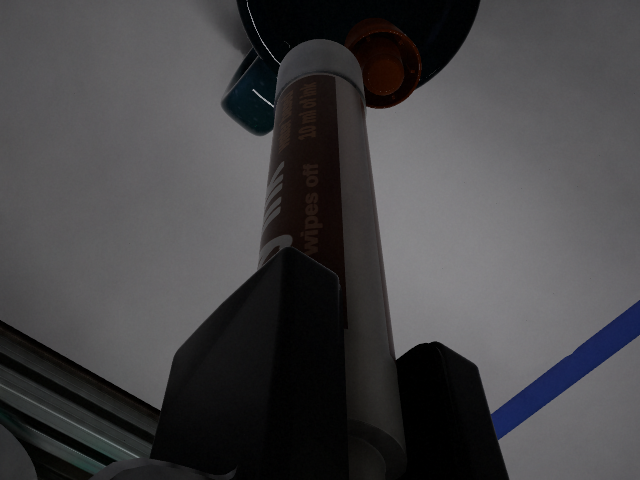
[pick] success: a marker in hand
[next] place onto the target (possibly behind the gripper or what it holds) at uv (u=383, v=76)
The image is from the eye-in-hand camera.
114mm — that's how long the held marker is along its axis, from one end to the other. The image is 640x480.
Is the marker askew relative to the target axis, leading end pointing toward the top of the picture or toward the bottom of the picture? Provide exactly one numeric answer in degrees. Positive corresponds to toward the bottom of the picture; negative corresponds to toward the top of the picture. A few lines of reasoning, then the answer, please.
Leading end at (319,79)
50 mm back along its center line: (320,217)
If it were straight, that would be at (319,169)
The difference has a component of 49.9 px toward the bottom of the picture
At about 6.18 px/mm, that's 49.9 / 6.18 = 8.1 mm
Its back end leans asin(8.1 / 50) = 9° that way, so its leading end points toward the top of the picture
So: -9
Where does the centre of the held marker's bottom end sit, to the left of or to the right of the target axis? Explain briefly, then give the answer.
Leading end at (319,79), target at (383,76)
Gap along the axis ≈ 3.3 mm
Pushed straight on, it lands at (319,75)
Its miss has a component of 63.9 px to the left
Scale that way ≈ 4.61 px/mm
Offset = 63.9 / 4.61 = 13.9 mm
So: left
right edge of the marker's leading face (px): (362,79)
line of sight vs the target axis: 15 deg
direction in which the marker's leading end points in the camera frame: [0.00, -0.61, 0.79]
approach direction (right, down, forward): [0.00, -0.48, 0.88]
